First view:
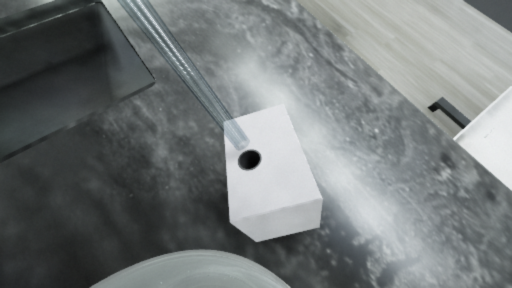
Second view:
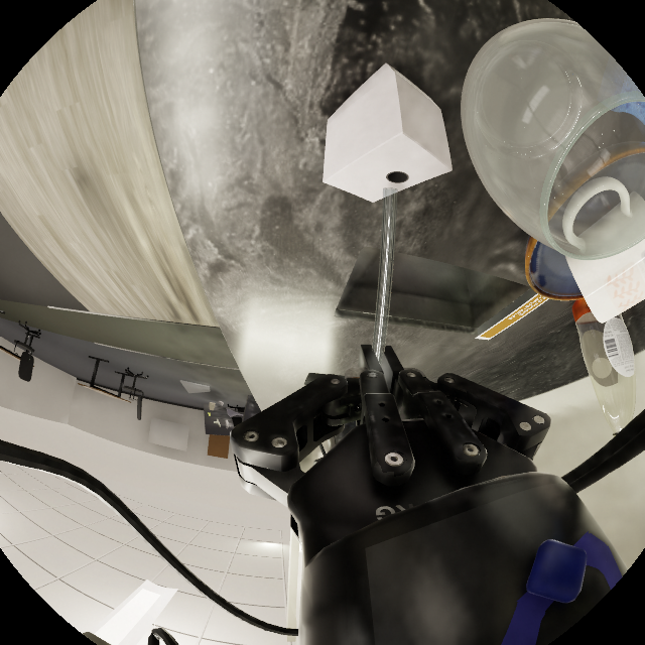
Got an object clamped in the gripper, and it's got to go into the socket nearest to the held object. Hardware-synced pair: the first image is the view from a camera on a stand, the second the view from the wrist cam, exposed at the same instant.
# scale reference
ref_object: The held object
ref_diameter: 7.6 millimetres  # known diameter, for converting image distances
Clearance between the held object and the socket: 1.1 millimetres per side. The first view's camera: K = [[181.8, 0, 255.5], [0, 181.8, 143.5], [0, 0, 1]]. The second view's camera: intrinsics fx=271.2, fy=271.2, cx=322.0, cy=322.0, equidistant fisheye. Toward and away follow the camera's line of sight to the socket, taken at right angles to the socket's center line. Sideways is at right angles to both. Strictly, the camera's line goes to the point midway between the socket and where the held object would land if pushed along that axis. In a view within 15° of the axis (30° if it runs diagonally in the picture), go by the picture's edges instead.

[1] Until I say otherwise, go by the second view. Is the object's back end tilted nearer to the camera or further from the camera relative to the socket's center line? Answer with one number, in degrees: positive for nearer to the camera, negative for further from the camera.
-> -23
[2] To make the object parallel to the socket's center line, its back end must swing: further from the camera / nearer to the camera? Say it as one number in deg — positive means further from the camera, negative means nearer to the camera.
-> -23
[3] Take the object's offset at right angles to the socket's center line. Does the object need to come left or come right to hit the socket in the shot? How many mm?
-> Right, 4 mm
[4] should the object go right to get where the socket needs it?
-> yes
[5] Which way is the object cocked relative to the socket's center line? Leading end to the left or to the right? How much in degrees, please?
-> Right, 4 deg
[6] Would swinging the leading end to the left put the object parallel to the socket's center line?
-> Yes
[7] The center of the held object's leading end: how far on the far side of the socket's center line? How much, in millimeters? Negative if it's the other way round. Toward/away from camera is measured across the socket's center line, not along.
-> 5
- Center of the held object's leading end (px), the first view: (243, 145)
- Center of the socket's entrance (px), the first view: (249, 159)
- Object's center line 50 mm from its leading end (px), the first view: (161, 38)
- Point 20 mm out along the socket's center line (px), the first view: (235, 131)
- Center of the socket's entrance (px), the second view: (397, 177)
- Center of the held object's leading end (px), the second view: (390, 188)
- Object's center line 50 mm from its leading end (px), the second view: (385, 282)
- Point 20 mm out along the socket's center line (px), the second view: (398, 212)
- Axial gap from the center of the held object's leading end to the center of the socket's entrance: 4 mm
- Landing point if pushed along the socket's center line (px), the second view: (390, 182)
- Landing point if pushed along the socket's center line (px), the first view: (245, 149)
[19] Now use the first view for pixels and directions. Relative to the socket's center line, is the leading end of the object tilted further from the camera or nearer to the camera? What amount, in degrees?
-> Nearer, 21 deg
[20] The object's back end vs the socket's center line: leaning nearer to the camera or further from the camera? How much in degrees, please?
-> Further, 21 deg
